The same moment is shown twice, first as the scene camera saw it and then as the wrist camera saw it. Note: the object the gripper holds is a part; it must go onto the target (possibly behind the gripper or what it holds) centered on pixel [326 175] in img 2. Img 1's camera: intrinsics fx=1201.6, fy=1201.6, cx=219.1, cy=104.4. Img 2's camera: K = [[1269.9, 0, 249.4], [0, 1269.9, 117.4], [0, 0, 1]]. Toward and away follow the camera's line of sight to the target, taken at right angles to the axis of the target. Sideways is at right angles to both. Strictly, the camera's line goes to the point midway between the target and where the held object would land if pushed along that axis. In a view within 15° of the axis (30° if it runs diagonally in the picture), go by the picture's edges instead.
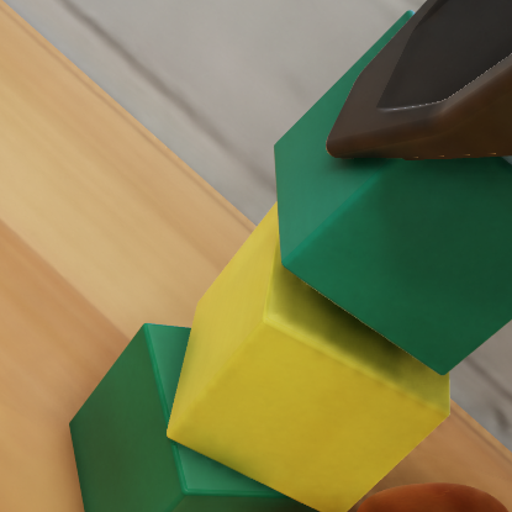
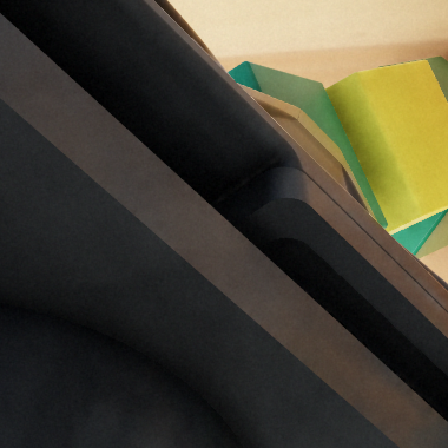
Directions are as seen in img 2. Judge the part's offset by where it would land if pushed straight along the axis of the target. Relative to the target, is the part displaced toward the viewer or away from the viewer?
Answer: Away from the viewer
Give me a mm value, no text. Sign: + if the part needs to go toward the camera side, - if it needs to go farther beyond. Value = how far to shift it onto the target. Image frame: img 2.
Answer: 5.1
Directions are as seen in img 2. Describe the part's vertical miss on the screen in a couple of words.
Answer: Too far down
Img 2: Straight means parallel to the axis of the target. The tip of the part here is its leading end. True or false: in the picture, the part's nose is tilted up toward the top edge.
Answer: False
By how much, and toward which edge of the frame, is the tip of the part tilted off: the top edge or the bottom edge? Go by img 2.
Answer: 10° toward the bottom edge
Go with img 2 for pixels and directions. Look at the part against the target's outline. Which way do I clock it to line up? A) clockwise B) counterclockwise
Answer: A
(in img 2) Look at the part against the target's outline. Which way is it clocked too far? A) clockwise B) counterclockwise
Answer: B
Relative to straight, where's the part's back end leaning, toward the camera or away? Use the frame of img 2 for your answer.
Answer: It's leaning toward the camera.
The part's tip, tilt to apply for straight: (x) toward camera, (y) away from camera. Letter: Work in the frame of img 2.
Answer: x
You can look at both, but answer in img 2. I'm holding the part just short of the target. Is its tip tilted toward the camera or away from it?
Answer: Away from the camera.
